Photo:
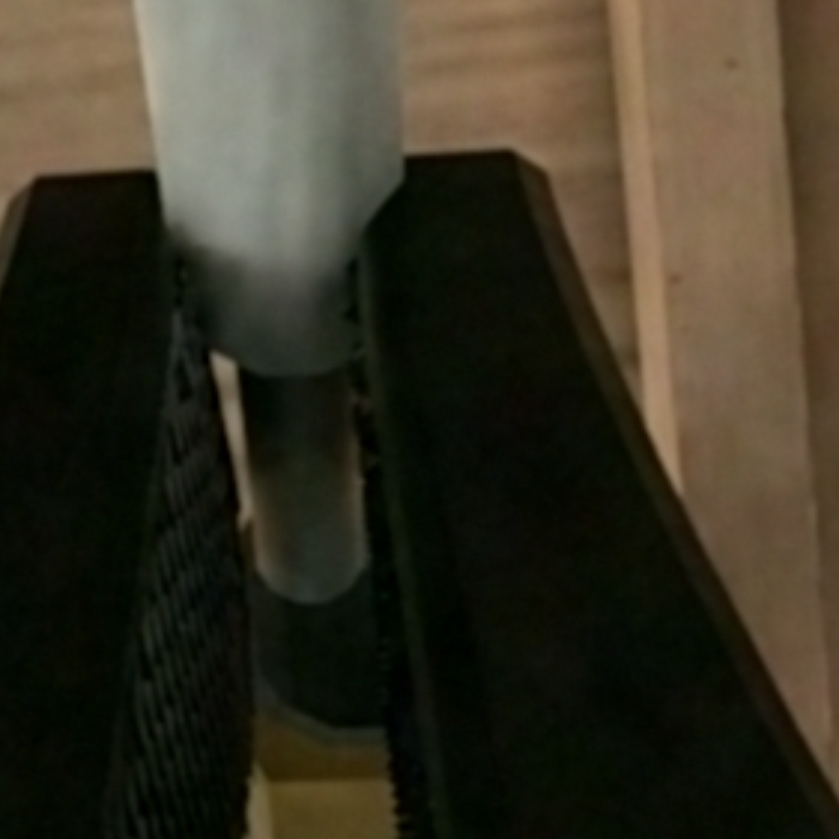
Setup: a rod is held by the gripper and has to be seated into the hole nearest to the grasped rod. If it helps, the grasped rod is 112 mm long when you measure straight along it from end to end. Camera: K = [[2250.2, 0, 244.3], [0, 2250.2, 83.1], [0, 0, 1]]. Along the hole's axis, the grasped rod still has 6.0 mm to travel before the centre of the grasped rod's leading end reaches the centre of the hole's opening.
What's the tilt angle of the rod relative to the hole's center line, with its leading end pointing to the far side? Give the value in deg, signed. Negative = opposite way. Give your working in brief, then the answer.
If it were straight, the rod would be seen about 32° from end-on
It's seen about 26° from end-on
Its back end leans 32 - 26 = 6° to the near side, so its leading end points to the far side
Final answer: 6
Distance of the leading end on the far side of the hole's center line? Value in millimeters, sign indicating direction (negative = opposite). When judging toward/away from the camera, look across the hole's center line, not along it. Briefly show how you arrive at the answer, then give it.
Leading end at (310, 556), hole at (360, 628)
Gap along the axis ≈ 6.0 mm
Pushed straight in, it lands at (315, 627)
Its miss has a component of 3.3 px to the far side
Scale that way ≈ 19.45 px/mm
Offset = 3.3 / 19.45 = 0.2 mm
Final answer: 0.2
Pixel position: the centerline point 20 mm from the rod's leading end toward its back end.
(292, 312)
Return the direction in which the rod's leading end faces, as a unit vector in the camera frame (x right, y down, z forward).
[0.06, 0.61, 0.79]
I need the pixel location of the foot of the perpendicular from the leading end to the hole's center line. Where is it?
(356, 557)
